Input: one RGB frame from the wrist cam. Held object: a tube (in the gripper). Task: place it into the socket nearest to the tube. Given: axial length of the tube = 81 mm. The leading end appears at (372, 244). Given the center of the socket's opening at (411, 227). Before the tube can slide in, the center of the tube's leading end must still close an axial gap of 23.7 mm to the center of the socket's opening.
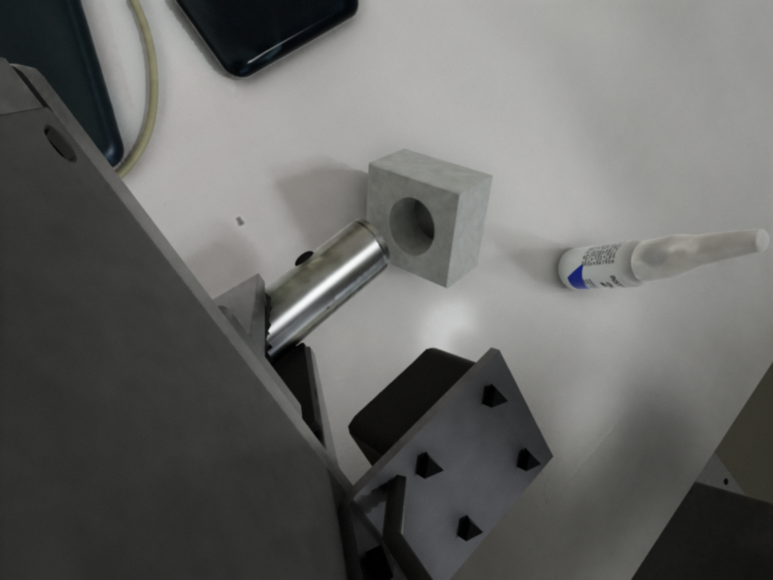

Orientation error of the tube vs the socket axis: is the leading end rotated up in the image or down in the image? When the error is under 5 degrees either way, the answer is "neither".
Up

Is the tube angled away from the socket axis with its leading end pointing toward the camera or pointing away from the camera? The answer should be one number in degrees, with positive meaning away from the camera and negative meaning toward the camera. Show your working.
If it were straight, the tube would be seen about 45° from end-on
It's seen about 66° from end-on
Its tail end leans 66 - 45 = 21° away from the camera, so its leading end points toward the camera
Final answer: -21

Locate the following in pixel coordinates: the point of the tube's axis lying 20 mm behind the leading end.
(331, 275)

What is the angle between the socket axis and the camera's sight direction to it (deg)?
41

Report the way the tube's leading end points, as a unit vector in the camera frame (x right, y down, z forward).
[0.72, -0.58, 0.38]

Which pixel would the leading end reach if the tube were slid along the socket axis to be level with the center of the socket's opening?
(409, 223)

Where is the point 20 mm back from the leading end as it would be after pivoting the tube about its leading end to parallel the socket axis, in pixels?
(336, 264)

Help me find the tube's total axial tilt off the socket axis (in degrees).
22
